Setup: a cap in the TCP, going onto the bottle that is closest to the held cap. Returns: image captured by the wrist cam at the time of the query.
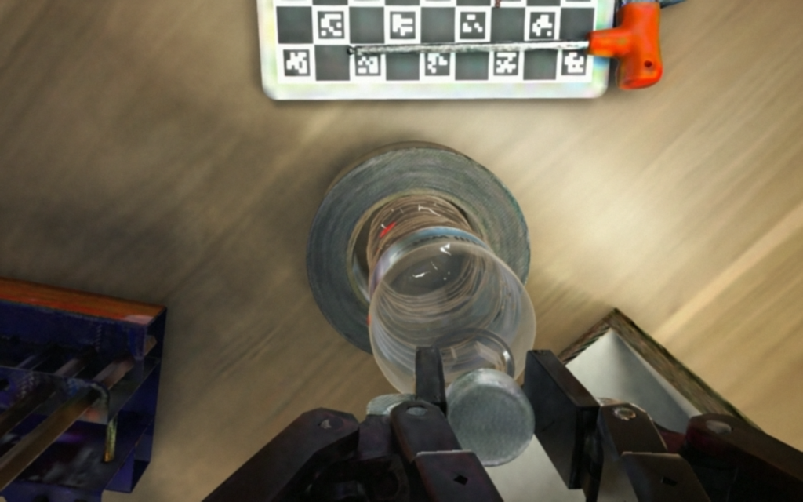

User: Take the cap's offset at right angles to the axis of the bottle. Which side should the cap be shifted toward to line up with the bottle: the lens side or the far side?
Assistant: the lens side
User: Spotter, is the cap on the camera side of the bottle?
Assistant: No
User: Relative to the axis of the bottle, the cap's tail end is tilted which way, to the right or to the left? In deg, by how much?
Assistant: right, 1°
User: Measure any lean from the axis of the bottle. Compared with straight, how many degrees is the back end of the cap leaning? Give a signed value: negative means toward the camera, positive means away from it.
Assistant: -2°
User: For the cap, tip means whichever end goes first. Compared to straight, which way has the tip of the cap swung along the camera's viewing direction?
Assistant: Away from the camera
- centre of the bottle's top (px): (473, 383)
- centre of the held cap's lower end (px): (483, 409)
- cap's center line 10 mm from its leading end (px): (490, 427)
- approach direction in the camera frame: [-0.05, -0.26, 0.97]
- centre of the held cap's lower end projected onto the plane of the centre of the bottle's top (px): (480, 400)
